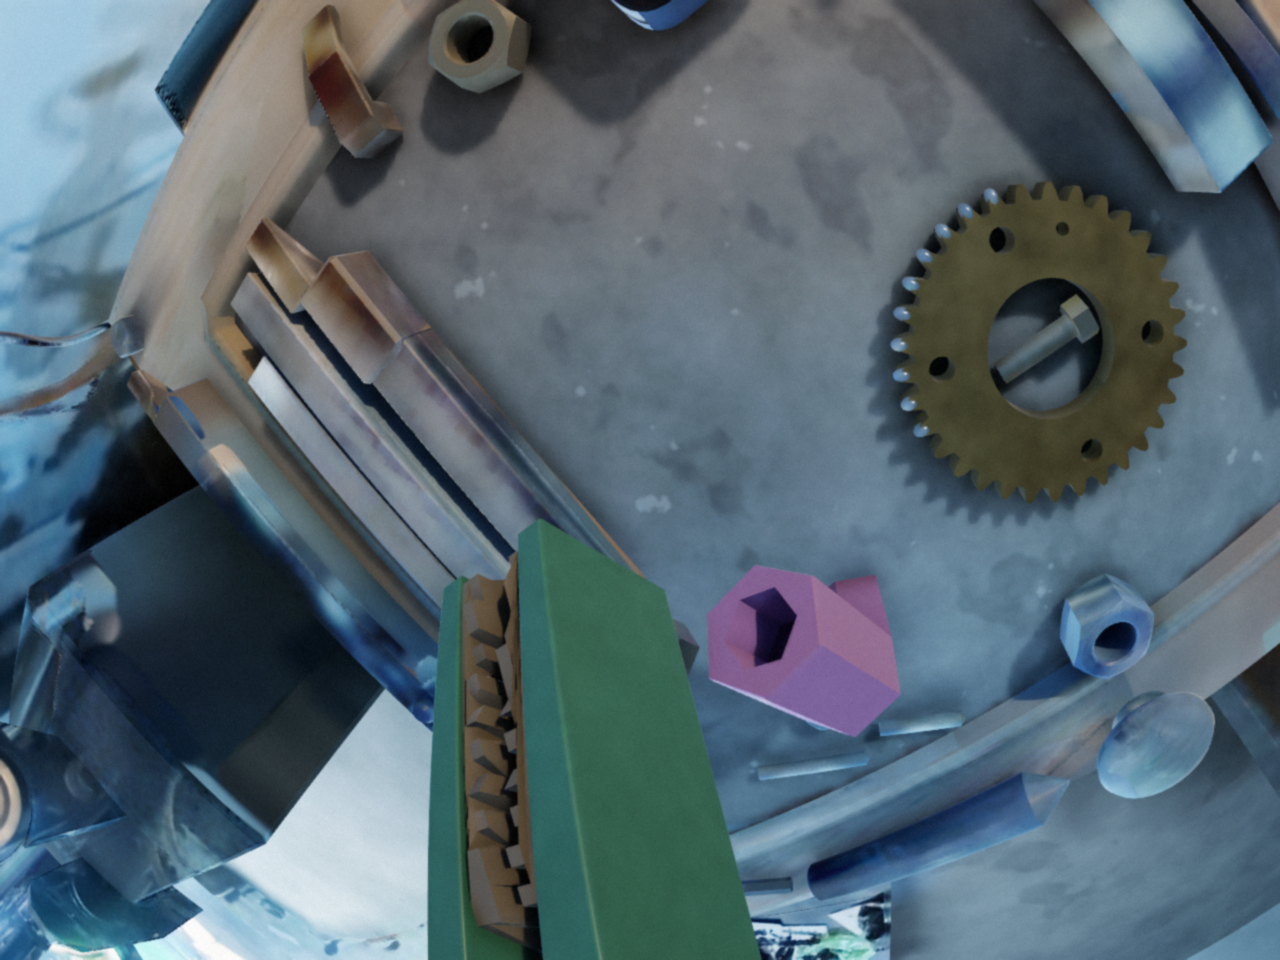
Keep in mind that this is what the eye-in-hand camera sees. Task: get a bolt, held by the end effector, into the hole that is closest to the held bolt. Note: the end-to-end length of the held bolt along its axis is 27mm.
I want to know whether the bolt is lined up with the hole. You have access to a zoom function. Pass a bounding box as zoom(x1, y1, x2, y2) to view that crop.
zoom(580, 490, 920, 830)
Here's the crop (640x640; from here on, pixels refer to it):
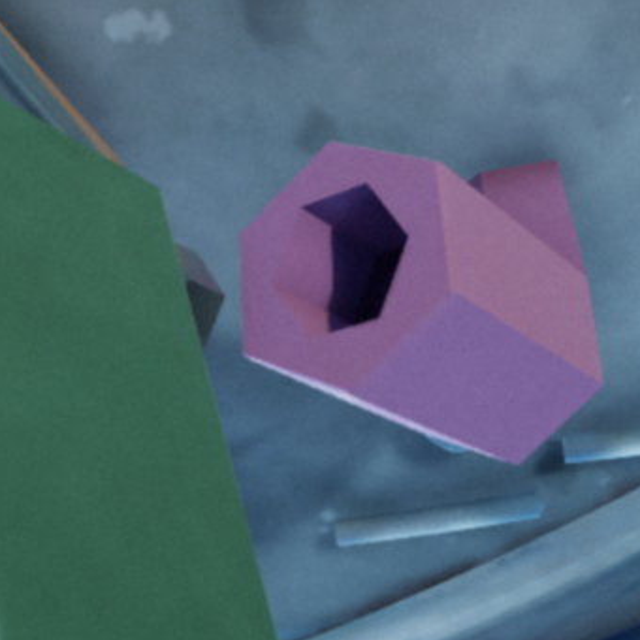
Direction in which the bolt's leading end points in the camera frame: [0.65, 0.46, 0.60]
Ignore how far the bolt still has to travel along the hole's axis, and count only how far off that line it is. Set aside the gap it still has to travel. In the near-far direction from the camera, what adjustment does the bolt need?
Move it farther from the camera.
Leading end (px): (172, 312)
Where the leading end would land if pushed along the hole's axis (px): (320, 379)
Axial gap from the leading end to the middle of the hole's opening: 23 mm
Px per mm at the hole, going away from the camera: 7.6
